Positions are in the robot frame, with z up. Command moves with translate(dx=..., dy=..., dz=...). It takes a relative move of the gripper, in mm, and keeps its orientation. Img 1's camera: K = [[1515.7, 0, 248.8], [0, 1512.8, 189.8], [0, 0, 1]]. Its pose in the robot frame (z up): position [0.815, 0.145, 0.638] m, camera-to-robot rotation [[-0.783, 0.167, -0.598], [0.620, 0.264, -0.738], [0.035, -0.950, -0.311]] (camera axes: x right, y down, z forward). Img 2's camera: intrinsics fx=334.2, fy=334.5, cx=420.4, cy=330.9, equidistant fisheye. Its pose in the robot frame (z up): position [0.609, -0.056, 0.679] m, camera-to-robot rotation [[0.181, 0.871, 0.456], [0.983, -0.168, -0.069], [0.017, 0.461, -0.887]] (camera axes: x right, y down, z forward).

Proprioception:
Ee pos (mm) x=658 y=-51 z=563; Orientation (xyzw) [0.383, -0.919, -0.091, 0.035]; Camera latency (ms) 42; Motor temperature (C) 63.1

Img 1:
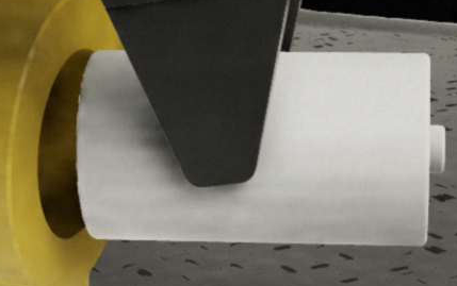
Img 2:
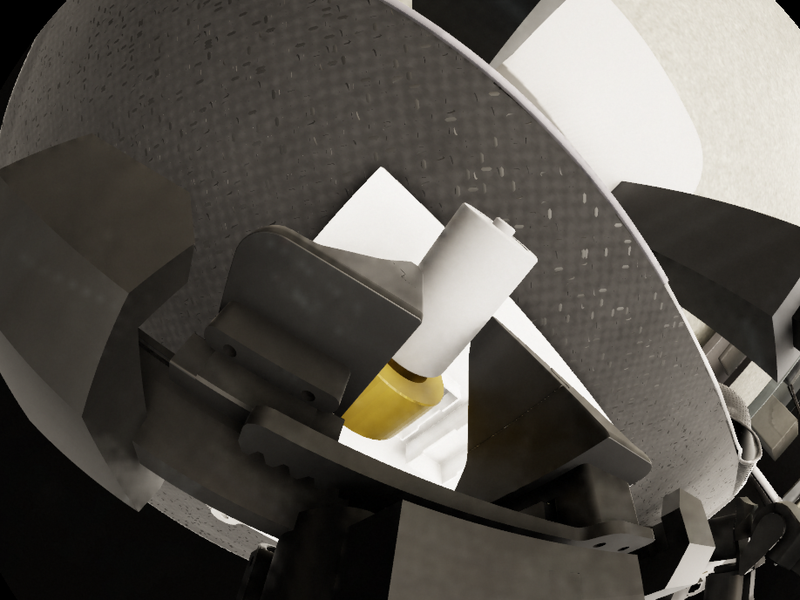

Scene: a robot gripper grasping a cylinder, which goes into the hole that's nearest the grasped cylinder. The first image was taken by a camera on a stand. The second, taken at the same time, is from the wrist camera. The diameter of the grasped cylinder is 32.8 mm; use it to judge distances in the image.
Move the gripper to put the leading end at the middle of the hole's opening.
translate(dx=0, dy=-5, dz=-1)
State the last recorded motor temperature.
63.1 C
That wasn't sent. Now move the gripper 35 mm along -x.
translate(dx=-35, dy=0, dz=0)
